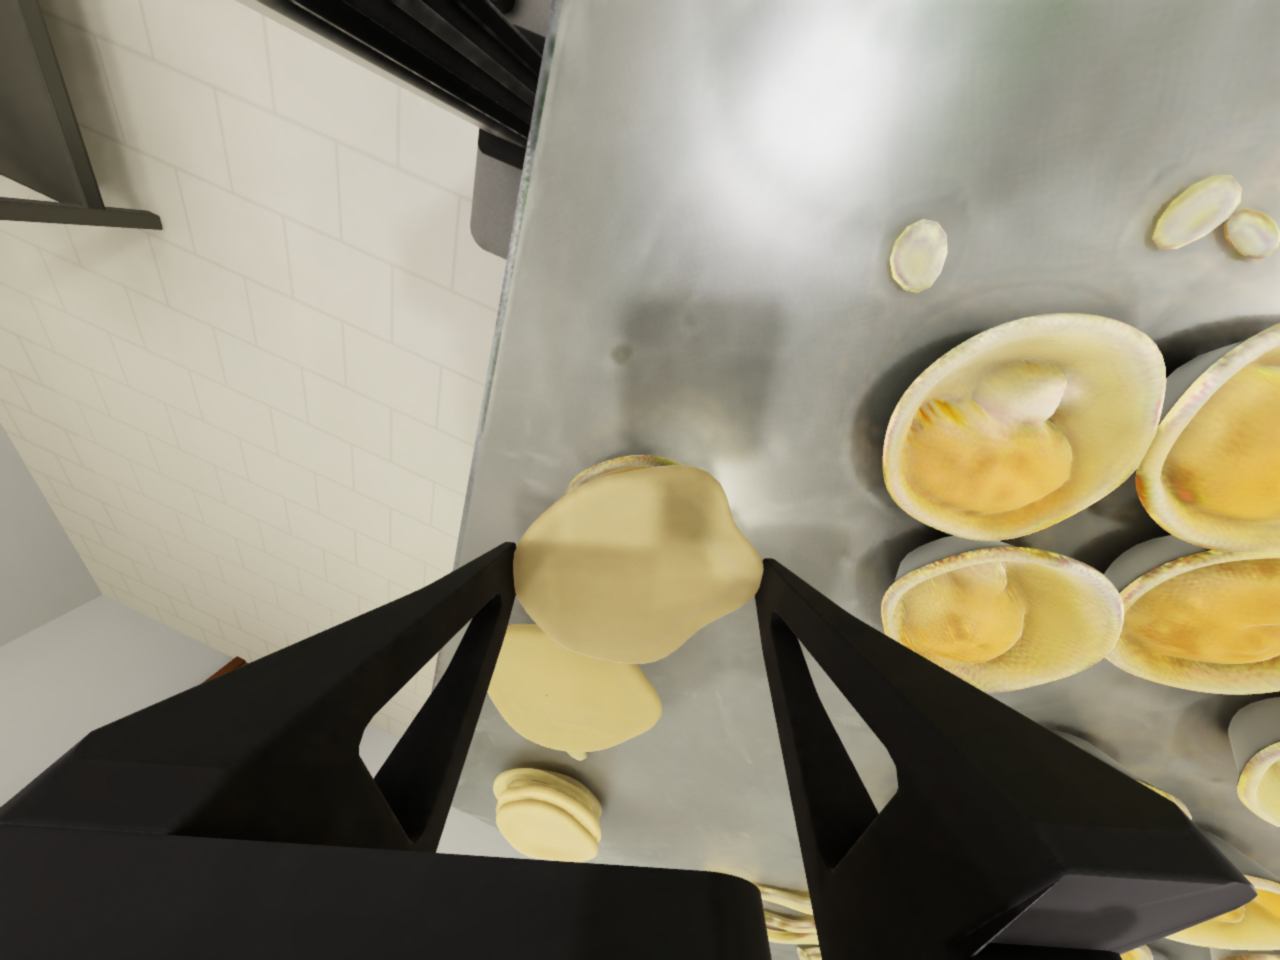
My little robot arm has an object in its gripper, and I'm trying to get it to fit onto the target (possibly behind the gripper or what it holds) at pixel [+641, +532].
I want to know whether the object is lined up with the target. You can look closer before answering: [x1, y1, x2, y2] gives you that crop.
[430, 430, 790, 790]
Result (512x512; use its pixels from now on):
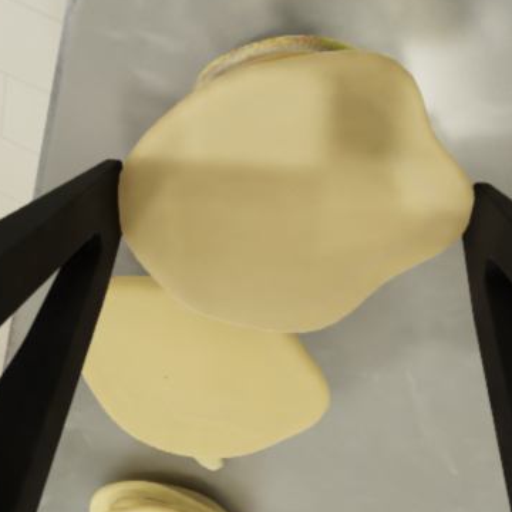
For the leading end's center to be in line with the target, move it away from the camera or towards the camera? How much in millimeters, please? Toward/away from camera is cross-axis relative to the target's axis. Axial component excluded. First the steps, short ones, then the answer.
Leading end at (304, 182), target at (301, 145)
Gap along the axis ≈ 9.4 mm
Pushed straight on, it lands at (313, 155)
Its miss has a component of 4.8 px away from the camera
Scale that way ≈ 3.56 px/mm
Offset = 4.8 / 3.56 = 1.3 mm
So: 1.3 mm towards
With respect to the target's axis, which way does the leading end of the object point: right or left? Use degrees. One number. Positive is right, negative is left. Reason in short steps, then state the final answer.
Leading end at (304, 182)
10 mm back along its center line: (303, 216)
If it were straight, that would be at (292, 215)
The difference has a component of 10.1 px right
At about 5.25 px/mm, that's 10.1 / 5.25 = 1.9 mm
Its rear end leans asin(1.9 / 10) = 11° that way, so its leading end points left
So: -11
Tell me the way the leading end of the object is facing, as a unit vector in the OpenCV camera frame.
[0.03, -0.48, 0.87]
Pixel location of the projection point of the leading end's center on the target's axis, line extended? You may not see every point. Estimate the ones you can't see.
(291, 172)
